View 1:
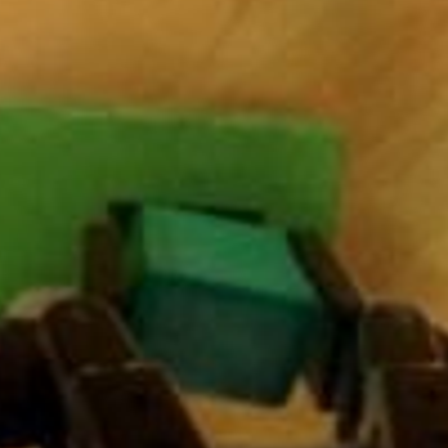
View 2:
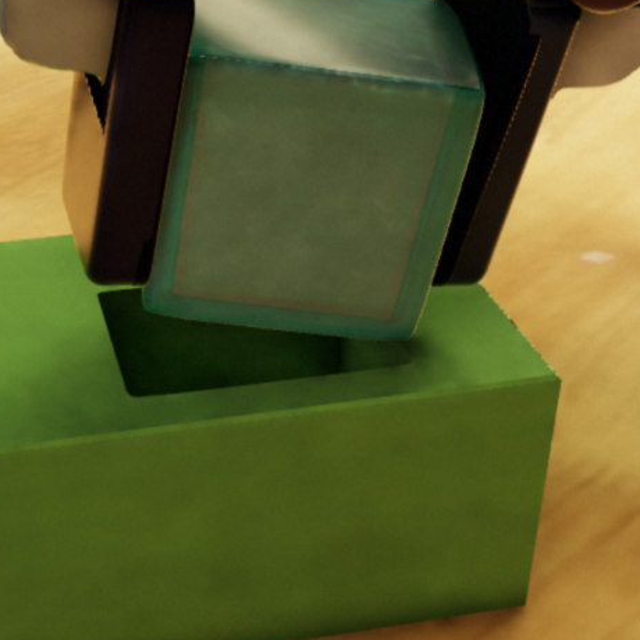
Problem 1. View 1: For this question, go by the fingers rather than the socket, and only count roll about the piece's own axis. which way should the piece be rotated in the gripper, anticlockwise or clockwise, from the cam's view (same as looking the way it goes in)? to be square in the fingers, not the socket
anticlockwise
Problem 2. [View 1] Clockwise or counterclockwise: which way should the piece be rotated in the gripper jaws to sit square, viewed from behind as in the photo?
Counterclockwise
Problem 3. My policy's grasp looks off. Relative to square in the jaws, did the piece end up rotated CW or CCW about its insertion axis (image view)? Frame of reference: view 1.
CW
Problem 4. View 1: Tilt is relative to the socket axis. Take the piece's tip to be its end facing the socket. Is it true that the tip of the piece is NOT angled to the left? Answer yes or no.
no
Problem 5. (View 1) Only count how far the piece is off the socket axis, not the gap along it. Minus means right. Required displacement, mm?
3.4 mm
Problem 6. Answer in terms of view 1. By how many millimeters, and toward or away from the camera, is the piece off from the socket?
1.0 mm toward the camera.
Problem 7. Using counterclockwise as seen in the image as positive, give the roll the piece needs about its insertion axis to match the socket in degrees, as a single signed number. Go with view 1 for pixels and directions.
10.4
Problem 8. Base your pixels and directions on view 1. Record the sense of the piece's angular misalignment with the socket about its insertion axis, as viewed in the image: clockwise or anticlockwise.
clockwise
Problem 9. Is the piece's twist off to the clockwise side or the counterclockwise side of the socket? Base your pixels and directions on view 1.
clockwise
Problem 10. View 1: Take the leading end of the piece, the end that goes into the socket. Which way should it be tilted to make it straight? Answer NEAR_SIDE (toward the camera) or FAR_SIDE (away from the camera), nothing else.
FAR_SIDE
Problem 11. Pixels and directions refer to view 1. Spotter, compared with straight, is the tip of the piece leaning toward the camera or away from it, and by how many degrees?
Toward the camera, 9.4°
